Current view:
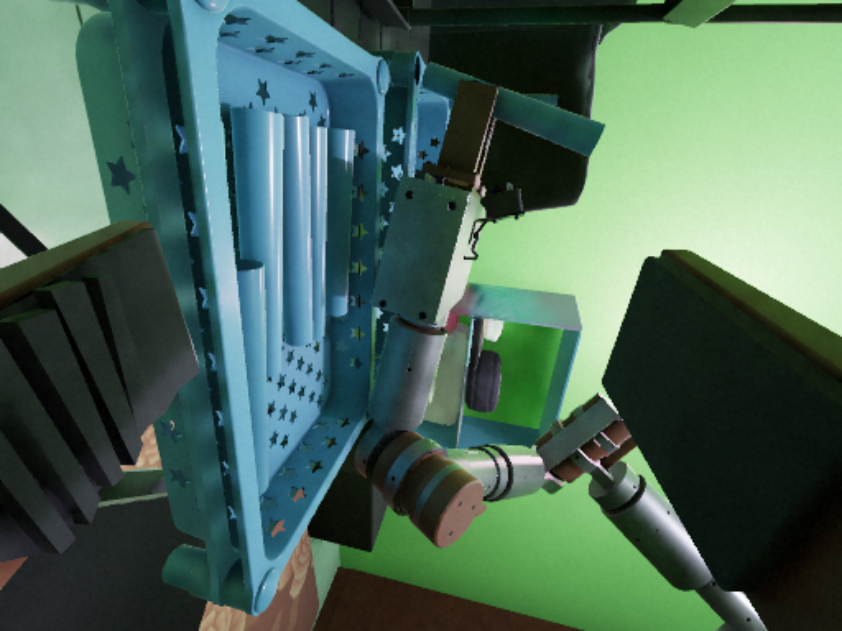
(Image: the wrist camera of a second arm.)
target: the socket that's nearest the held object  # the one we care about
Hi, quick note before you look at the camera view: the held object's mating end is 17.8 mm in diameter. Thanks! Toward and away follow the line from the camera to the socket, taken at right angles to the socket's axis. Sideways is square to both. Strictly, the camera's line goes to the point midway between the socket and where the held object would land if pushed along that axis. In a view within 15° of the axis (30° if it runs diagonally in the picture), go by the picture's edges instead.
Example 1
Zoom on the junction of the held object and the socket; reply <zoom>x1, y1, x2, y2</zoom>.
<zoom>330, 0, 500, 170</zoom>
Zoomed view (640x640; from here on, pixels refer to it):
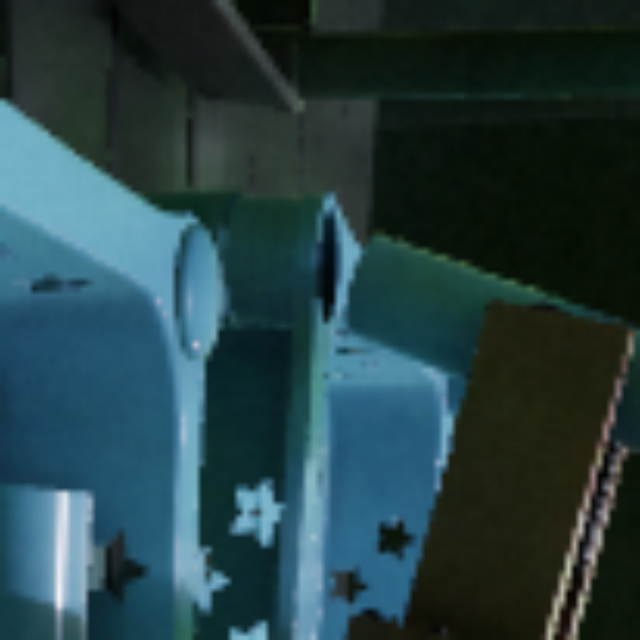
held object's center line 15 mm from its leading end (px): (430, 310)
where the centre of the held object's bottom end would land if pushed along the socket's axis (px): (324, 281)
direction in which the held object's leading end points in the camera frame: [-0.90, -0.42, 0.13]
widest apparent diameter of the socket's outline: 117 px
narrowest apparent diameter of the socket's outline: 22 px
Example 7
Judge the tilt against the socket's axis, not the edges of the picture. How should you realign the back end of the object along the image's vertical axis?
Tilt it up
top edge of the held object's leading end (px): (373, 232)
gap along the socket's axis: 0.7 cm
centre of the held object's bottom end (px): (360, 283)
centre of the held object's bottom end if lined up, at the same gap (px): (364, 266)
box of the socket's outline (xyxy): [318, 205, 340, 322]
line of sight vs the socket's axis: 77.0 degrees
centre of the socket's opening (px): (329, 265)
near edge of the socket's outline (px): (318, 264)
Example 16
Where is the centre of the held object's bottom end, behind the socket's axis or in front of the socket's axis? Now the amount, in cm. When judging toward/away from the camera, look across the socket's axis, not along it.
Hard to tell from this view: somewhere between 1.7 cm in front and 0.6 cm behind. A closer look or another angle would help.
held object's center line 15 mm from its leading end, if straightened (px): (437, 287)
